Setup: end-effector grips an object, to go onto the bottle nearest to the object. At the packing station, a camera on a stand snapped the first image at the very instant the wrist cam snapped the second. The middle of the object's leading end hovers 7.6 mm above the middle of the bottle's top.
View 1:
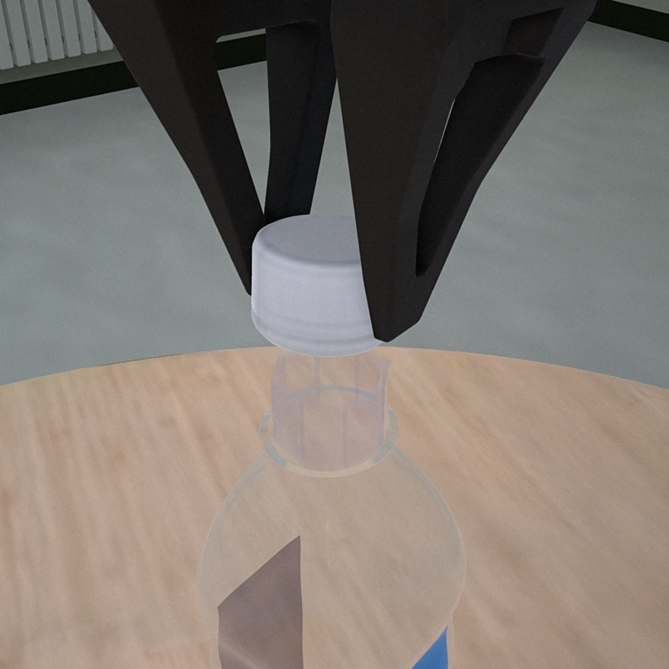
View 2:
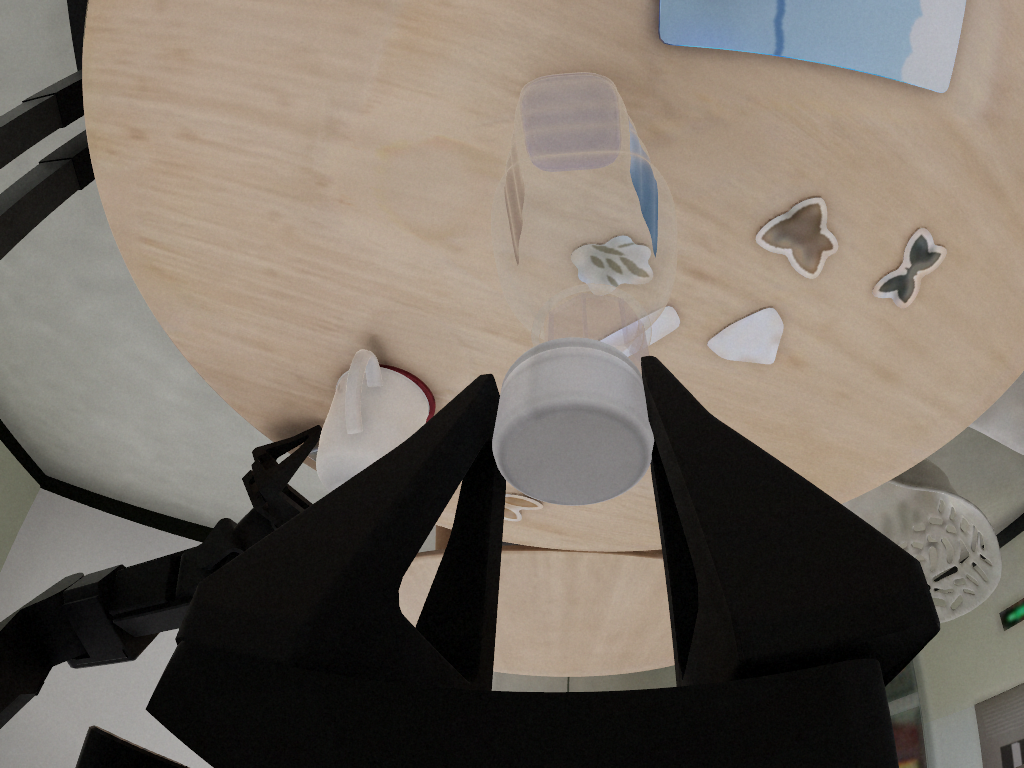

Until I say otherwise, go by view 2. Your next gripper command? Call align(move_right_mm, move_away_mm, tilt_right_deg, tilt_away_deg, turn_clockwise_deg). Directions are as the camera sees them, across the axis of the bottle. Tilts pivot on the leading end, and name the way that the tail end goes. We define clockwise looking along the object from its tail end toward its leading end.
align(5.5, 4.2, 0, 7, 0)
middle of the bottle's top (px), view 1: (330, 371)
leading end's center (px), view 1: (323, 326)
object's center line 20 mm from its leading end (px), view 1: (328, 244)
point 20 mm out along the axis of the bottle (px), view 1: (328, 293)
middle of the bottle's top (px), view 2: (596, 378)
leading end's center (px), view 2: (573, 390)
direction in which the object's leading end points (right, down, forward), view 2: [0.09, -0.64, 0.76]
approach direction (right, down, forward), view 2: [0.07, -0.73, 0.68]
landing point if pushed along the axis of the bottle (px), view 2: (573, 367)
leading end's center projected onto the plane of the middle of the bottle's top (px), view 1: (323, 354)

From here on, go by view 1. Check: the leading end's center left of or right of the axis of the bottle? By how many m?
left, 0.0014 m

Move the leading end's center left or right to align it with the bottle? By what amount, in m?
right, 0.0014 m

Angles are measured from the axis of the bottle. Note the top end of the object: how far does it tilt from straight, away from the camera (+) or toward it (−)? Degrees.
5°

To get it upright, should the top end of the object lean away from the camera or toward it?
toward
